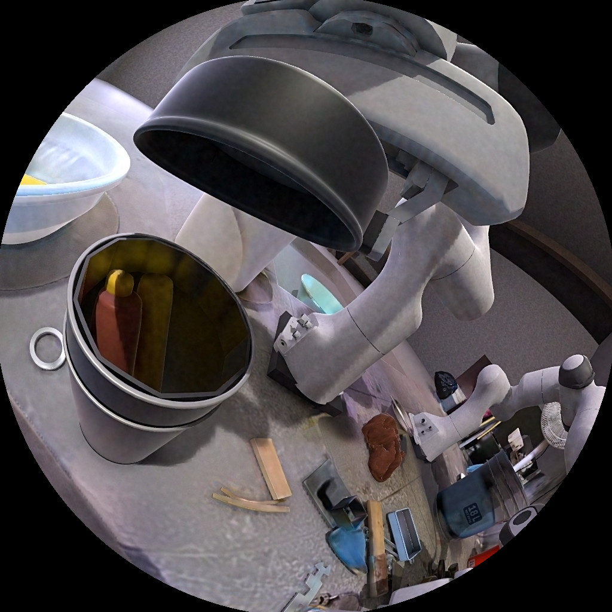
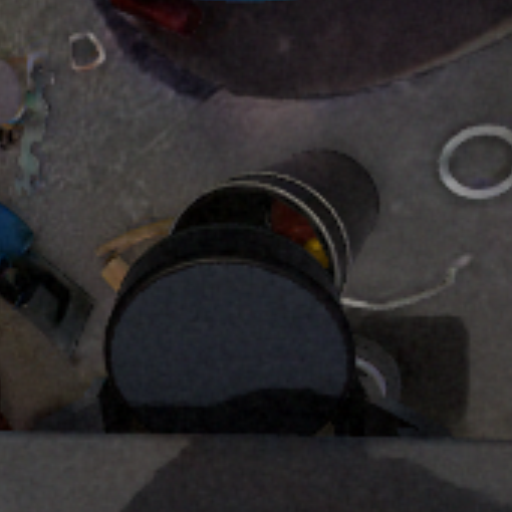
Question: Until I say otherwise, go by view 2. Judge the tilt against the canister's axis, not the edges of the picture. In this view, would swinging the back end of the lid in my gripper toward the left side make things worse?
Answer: No
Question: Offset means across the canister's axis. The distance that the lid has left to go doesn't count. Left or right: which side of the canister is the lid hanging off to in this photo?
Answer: right
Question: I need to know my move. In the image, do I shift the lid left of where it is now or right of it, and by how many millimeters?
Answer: Left of it, 7.6 mm
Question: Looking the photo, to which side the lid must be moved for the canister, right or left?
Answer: Left
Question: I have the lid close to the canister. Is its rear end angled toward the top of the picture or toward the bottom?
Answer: Bottom
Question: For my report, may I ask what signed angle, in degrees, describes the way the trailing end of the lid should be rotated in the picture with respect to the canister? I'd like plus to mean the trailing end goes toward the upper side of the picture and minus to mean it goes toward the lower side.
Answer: +7°
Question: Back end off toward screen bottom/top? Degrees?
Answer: Toward screen bottom, 7°
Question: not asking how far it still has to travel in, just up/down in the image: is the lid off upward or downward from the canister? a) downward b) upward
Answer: a
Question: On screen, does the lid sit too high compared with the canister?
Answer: No
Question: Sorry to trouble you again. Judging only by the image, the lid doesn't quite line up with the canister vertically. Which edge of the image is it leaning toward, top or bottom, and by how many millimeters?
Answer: Bottom, 8.1 mm
